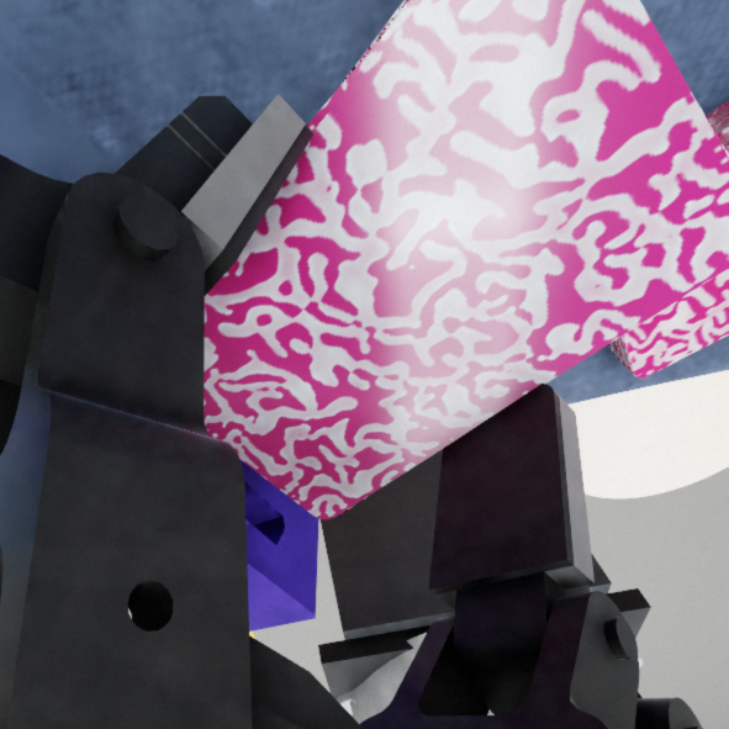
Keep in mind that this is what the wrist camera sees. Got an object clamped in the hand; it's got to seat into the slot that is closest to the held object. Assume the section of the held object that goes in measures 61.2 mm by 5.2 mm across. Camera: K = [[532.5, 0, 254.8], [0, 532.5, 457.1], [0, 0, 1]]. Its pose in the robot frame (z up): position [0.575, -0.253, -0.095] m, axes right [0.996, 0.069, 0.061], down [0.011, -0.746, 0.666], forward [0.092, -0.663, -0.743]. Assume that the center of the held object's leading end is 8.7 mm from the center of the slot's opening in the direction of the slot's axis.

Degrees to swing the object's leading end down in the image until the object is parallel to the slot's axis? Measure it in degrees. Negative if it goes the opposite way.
-15.3

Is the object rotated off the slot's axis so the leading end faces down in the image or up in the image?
down

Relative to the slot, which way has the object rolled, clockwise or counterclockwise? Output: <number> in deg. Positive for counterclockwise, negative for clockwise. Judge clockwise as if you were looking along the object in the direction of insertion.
-8.1

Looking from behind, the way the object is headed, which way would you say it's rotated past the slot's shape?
Clockwise.

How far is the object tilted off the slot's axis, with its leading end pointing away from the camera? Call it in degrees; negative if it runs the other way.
2.9

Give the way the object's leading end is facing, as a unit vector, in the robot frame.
[-0.59, -0.81, -0.08]

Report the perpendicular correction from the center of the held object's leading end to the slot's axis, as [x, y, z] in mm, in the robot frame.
[0.0, 0.0, 0.1]
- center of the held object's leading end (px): (231, 448)
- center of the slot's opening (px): (201, 461)
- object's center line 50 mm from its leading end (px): (420, 279)
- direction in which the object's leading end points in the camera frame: [-0.64, 0.54, 0.54]
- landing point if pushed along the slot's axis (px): (201, 461)
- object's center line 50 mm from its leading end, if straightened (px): (463, 348)
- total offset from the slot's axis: 0.1 mm
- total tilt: 15.5°
